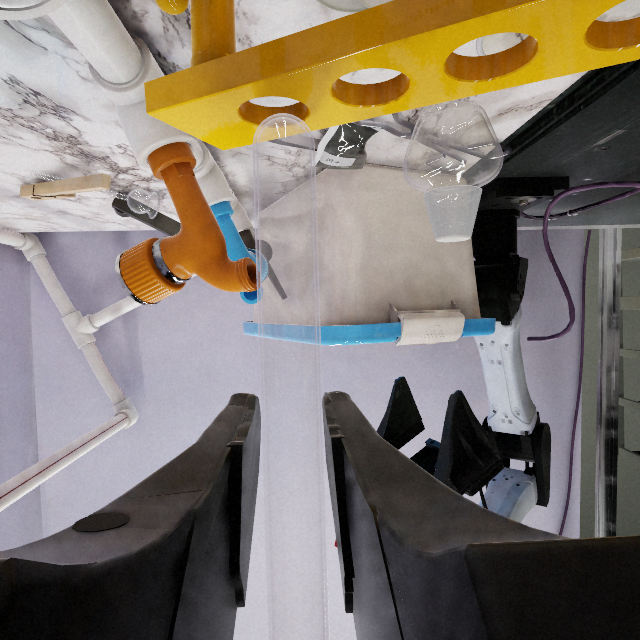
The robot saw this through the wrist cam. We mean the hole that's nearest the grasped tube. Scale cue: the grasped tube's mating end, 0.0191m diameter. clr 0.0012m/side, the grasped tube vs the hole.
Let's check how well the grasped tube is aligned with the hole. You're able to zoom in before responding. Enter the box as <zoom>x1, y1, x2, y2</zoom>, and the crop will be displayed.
<zoom>140, 70, 390, 320</zoom>
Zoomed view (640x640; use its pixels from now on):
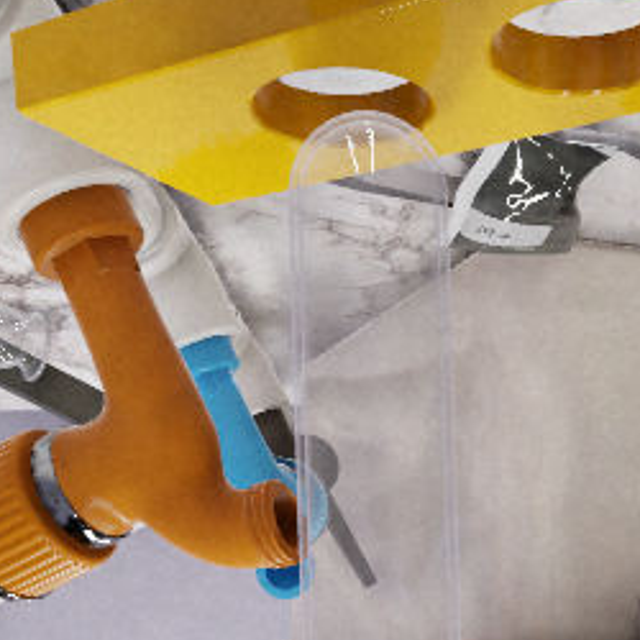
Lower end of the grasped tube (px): (366, 118)
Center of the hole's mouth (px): (343, 110)
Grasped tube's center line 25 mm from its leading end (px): (372, 321)
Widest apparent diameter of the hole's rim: 179 px
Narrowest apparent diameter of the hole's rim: 78 px
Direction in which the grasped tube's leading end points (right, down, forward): [-0.03, -1.00, -0.01]
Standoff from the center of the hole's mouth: 0.9 mm
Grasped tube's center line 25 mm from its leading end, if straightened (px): (372, 322)
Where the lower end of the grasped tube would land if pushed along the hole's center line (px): (365, 111)
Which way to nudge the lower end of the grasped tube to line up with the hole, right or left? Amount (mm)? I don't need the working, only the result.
2.8 mm left
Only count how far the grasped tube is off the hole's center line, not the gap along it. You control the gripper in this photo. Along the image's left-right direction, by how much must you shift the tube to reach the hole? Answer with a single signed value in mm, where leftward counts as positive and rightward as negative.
+2.8 mm
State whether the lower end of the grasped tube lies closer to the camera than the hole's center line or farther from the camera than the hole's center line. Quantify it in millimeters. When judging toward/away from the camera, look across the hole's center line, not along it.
0.0 mm
